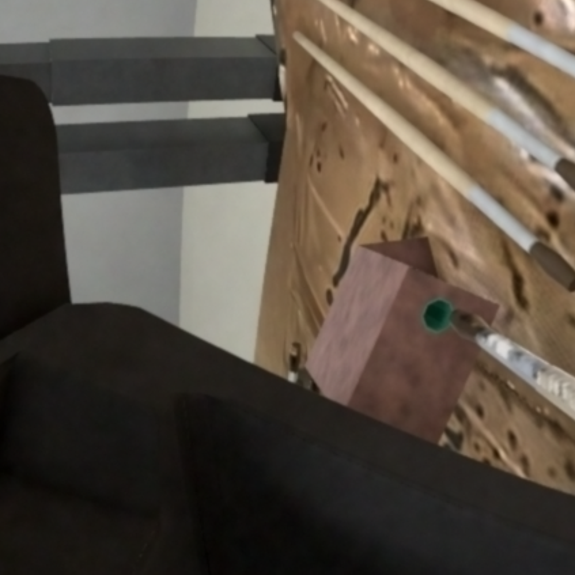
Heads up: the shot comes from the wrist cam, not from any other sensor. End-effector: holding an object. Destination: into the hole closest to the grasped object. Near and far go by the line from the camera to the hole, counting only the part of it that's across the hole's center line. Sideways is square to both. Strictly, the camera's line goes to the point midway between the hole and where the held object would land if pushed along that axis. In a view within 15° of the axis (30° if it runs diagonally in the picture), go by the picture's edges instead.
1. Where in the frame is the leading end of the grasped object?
(457, 318)

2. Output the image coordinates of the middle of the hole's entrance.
(438, 315)

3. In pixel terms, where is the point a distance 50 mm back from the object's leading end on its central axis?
(563, 390)

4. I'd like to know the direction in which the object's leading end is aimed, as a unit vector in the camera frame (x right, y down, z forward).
[-0.23, -0.03, 0.97]

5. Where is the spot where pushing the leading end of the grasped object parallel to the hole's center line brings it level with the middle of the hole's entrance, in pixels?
(441, 309)

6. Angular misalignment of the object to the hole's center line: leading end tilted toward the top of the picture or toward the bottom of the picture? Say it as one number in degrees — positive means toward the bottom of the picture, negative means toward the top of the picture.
-3.0

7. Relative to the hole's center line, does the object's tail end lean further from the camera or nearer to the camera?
nearer

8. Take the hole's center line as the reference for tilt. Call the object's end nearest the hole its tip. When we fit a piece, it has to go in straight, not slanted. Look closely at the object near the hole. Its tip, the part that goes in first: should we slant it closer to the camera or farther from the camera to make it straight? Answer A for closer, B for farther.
A
